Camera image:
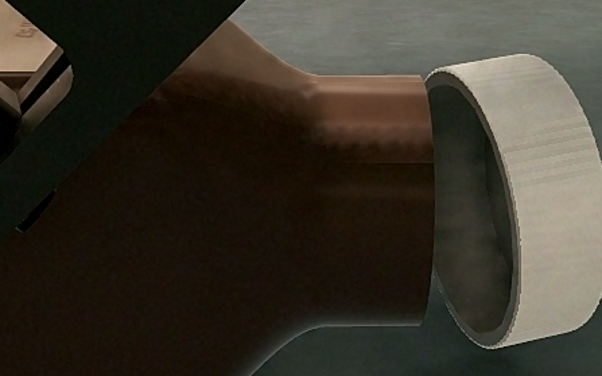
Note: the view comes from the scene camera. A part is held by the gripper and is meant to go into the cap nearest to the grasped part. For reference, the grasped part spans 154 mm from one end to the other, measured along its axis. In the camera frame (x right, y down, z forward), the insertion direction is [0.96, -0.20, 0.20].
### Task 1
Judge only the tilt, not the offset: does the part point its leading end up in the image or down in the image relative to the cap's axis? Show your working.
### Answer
Leading end at (416, 201)
30 mm back along its center line: (201, 203)
If it were straight, that would be at (207, 242)
The difference has a component of 40.7 px up in the image
At about 7.35 px/mm, that's 40.7 / 7.35 = 5.5 mm
Its tail end leans asin(5.5 / 30) = 11° that way, so its leading end points down in the image
Answer: down

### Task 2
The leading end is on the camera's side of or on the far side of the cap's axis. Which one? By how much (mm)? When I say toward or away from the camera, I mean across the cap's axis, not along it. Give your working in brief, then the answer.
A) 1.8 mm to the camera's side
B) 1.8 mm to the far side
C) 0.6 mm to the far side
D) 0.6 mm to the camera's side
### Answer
Leading end at (416, 201), cap at (460, 210)
Gap along the axis ≈ 6.6 mm
Pushed straight in, it lands at (461, 192)
Its miss has a component of 4.4 px towards the camera
Scale that way ≈ 2.4 px/mm
Offset = 4.4 / 2.4 = 1.8 mm
Answer: A

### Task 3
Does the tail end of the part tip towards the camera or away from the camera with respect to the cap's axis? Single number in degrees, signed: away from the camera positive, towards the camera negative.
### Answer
10

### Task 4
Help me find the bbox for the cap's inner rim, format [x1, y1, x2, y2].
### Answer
[415, 83, 513, 334]

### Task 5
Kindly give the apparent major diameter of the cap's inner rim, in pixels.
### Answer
255 px

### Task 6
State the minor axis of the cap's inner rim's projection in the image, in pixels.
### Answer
86 px

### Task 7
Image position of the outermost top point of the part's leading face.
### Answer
(416, 76)

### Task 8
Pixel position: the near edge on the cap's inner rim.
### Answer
(507, 202)

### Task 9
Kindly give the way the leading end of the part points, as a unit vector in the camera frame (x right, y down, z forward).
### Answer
[1.00, -0.01, 0.04]

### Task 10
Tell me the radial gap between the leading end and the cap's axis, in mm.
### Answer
3.1 mm
